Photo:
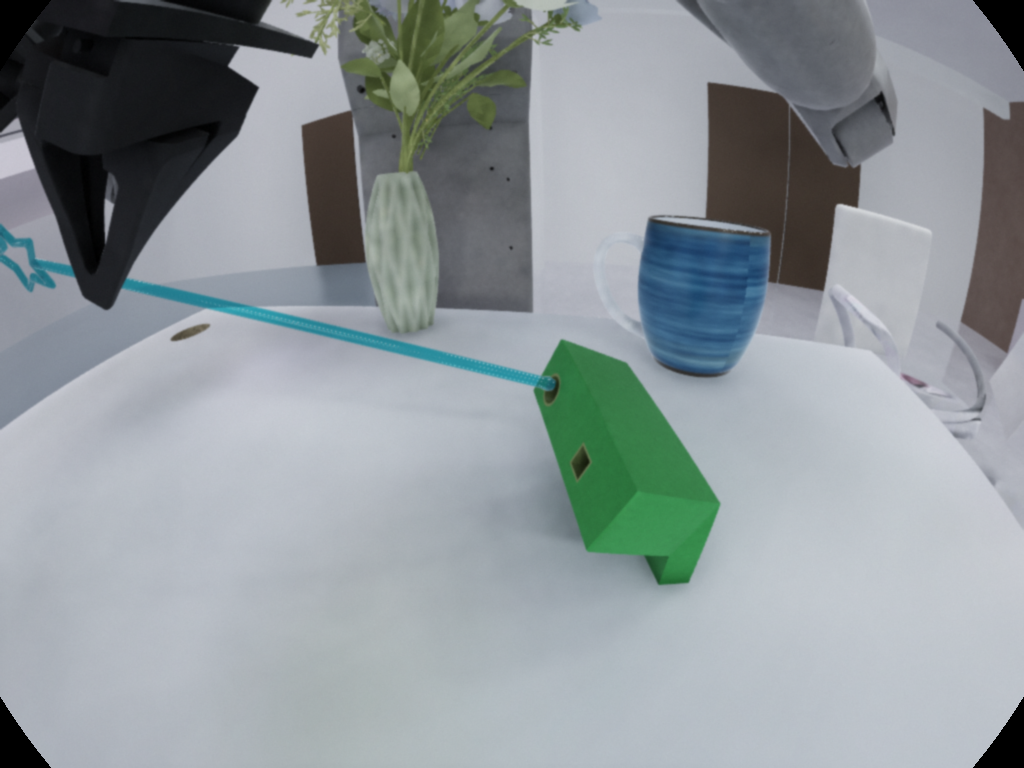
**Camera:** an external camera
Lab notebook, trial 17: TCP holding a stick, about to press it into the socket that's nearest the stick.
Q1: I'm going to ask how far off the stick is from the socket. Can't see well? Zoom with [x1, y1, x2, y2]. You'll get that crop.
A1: [480, 330, 580, 430]
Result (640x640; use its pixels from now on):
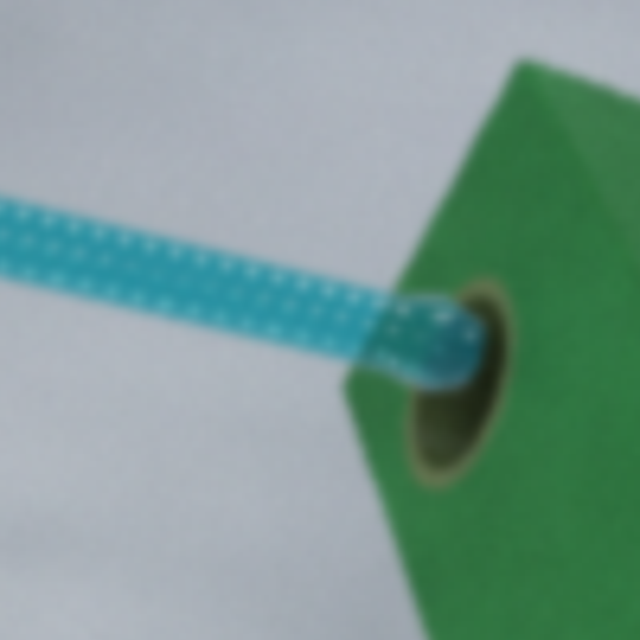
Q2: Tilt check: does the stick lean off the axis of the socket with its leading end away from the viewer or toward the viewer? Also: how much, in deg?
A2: Toward, 2°
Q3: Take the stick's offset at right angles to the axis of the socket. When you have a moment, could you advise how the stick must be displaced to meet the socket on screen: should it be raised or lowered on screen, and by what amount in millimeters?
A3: Lowered, 1.8 mm
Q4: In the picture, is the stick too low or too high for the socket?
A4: It's too high in the picture.
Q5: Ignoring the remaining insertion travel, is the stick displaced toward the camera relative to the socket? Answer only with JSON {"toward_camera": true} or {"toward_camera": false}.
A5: {"toward_camera": true}
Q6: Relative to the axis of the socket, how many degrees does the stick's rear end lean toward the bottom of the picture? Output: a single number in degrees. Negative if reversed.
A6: 3
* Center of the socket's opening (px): [458, 382]
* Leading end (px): [476, 353]
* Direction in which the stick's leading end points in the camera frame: [0.92, 0.22, 0.31]
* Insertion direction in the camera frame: [0.90, 0.26, 0.34]
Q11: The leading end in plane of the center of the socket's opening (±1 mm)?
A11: Yes
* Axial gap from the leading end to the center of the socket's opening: 0.0008 m
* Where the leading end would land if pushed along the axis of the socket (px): [489, 357]
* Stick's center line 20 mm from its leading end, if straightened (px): [134, 249]
